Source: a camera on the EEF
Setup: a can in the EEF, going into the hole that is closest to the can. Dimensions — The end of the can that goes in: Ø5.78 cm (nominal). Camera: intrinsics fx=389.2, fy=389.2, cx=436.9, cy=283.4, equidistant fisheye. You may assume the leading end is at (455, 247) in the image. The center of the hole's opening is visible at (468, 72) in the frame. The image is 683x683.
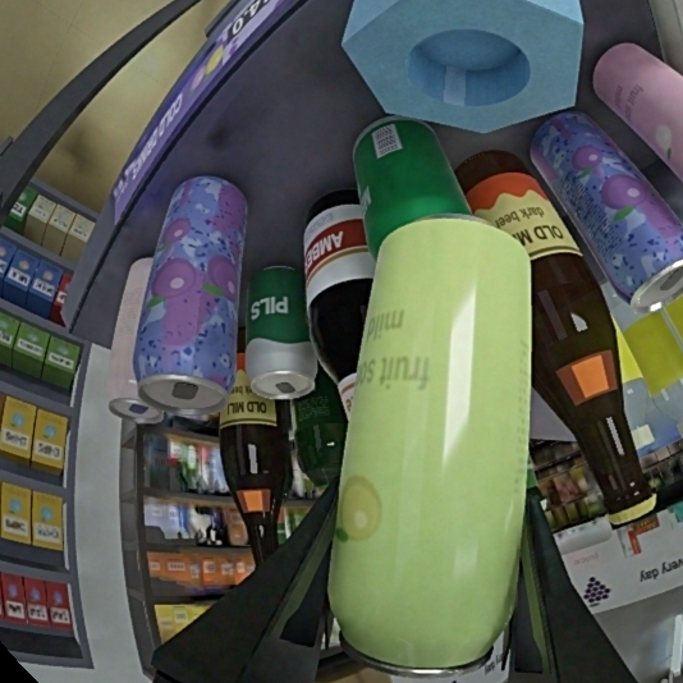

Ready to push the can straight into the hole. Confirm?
Not yet. Tilt the can's tail end 19 deg away from the camera, pivoting on its leading end. Move the can 1.0 mm right and 0.8 mm away from the camera. Then push it straight in.
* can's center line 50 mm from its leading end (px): (444, 371)
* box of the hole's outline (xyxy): [405, 29, 530, 106]
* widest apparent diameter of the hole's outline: 125 px
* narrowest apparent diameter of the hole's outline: 76 px
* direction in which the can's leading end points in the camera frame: [0.09, -0.88, 0.46]
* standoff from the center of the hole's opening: 87.6 mm
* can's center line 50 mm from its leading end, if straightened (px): (446, 375)
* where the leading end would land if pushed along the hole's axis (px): (466, 70)
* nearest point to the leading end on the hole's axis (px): (458, 247)
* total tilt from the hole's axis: 19 deg
